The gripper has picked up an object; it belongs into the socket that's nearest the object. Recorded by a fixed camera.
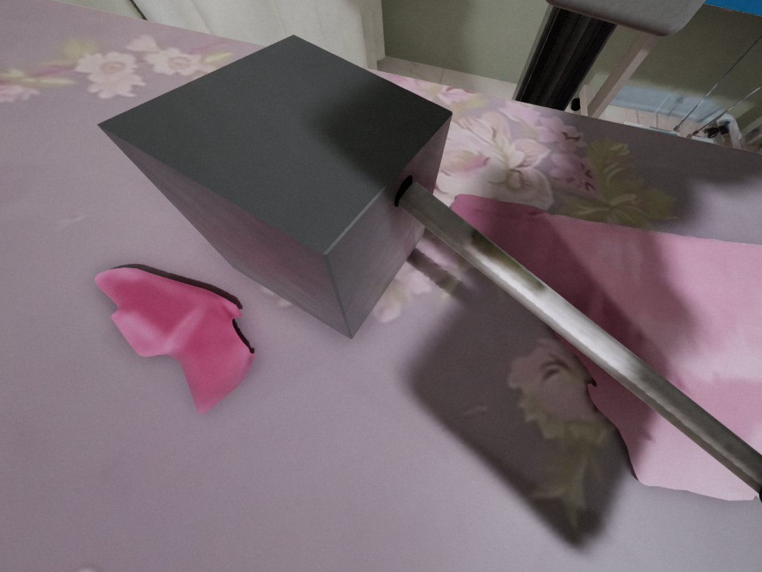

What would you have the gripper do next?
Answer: Tilt the object's rear end 10° up in the image and 2° towards the camera, pivoting on its leading end. Move the object 2.0 mm away from the camera. Then guide it straight in.

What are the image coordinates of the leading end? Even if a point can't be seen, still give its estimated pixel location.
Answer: [407, 193]

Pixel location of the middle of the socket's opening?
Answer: [403, 191]

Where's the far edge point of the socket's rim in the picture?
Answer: [408, 193]

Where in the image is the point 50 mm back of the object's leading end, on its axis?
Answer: [557, 313]

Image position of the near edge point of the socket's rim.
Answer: [398, 188]

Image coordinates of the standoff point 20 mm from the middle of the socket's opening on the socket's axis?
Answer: [468, 225]

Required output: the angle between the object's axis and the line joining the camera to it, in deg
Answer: 77°

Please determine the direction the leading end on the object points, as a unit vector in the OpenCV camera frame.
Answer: [-0.78, -0.62, 0.05]

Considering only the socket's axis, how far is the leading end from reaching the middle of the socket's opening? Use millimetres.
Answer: 1.9 mm

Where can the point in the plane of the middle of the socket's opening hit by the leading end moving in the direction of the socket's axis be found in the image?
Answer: [401, 190]

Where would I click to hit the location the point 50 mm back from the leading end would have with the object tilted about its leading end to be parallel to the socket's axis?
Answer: [581, 285]
